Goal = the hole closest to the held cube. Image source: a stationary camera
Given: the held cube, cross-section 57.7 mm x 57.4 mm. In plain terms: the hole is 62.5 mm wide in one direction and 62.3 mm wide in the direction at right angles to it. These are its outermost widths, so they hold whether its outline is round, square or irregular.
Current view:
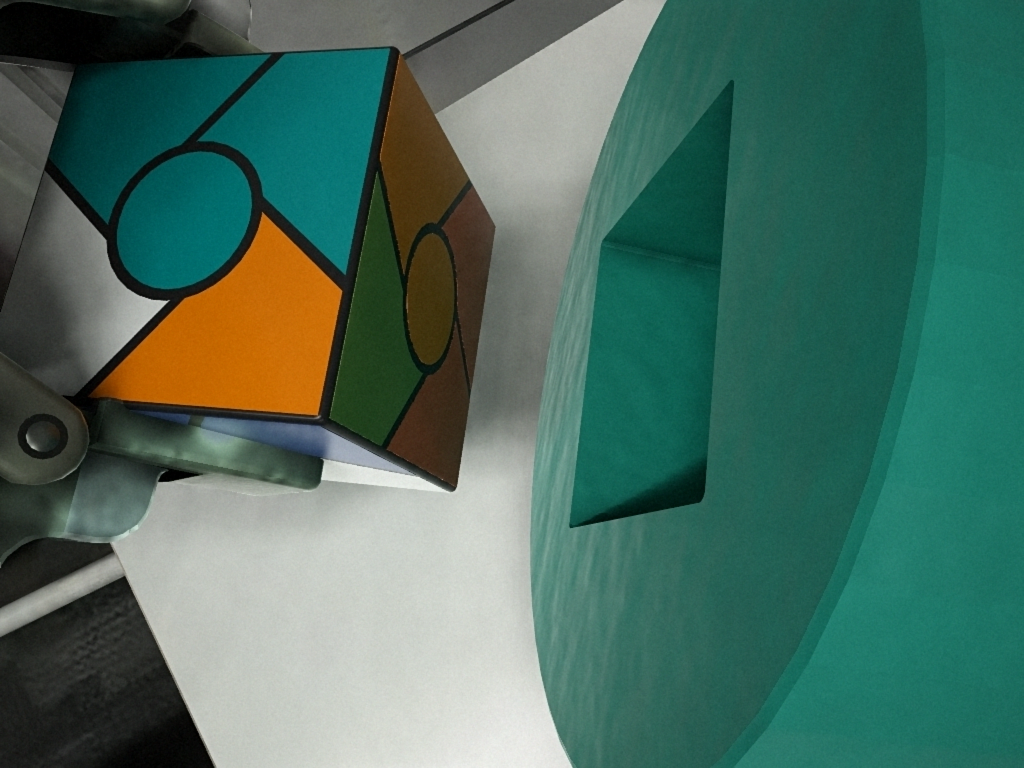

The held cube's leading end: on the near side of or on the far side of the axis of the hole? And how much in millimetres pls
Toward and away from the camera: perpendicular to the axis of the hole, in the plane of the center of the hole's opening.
Far side, 4 mm
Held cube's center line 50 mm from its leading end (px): (179, 290)

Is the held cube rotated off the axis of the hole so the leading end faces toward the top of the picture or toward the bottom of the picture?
Up

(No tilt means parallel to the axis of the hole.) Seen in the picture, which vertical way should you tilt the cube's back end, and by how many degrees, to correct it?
Up, 9°
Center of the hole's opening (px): (638, 336)

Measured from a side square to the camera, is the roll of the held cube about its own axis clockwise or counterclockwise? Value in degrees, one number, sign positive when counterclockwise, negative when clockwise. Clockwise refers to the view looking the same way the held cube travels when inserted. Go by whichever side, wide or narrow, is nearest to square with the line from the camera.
21
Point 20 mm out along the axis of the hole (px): (526, 314)
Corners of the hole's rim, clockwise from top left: (734, 75), (704, 501), (568, 528), (601, 241)
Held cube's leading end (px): (432, 299)
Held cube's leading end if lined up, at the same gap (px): (434, 296)

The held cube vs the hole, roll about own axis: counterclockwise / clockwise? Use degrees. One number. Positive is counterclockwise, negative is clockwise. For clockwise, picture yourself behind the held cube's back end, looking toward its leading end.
0

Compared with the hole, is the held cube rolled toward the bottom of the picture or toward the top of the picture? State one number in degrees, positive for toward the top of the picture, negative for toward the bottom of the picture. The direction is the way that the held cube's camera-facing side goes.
0
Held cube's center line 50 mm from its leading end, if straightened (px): (122, 238)

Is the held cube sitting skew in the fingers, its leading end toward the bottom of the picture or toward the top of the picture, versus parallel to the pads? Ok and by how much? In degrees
Down, 2°
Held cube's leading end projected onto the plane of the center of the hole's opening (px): (631, 338)
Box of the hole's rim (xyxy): [568, 75, 734, 528]

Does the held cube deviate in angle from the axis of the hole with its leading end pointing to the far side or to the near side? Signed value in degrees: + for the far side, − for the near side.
-24

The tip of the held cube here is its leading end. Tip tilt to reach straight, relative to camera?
24° away from the camera.

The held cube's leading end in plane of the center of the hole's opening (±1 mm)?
No
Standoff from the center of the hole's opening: 36 mm
